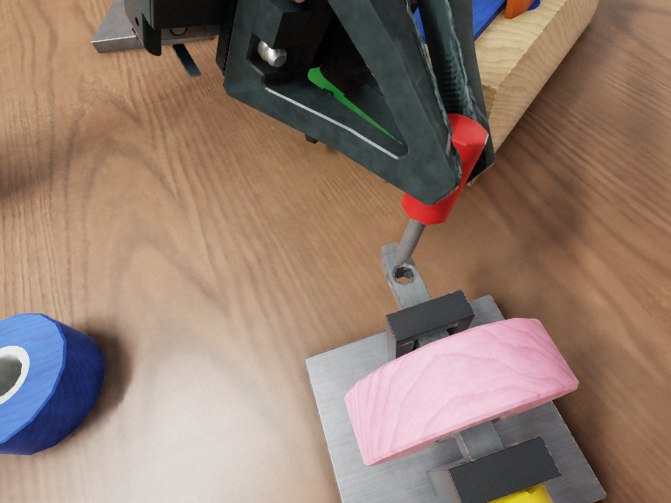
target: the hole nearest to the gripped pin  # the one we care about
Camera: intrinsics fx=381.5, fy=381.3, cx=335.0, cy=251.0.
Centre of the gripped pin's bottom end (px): (399, 262)
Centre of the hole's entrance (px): (404, 273)
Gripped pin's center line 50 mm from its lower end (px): (451, 149)
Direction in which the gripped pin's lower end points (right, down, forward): [-0.16, 0.66, 0.74]
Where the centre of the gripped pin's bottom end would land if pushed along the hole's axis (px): (399, 268)

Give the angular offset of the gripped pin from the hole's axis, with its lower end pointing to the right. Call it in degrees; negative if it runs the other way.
-15

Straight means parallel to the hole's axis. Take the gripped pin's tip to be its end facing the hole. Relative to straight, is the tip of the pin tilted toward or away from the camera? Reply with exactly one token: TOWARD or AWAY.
TOWARD

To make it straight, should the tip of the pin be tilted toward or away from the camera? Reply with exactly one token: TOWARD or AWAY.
AWAY

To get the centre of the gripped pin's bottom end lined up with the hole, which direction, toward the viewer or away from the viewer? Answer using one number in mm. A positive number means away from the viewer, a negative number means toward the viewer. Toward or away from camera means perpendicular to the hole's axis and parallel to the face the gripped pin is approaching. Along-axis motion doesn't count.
-2

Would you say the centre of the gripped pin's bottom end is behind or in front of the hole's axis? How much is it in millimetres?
Behind, 2 mm

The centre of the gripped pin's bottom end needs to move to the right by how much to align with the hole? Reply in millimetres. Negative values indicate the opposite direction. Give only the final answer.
2

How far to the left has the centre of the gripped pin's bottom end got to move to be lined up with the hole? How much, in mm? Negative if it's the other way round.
-2
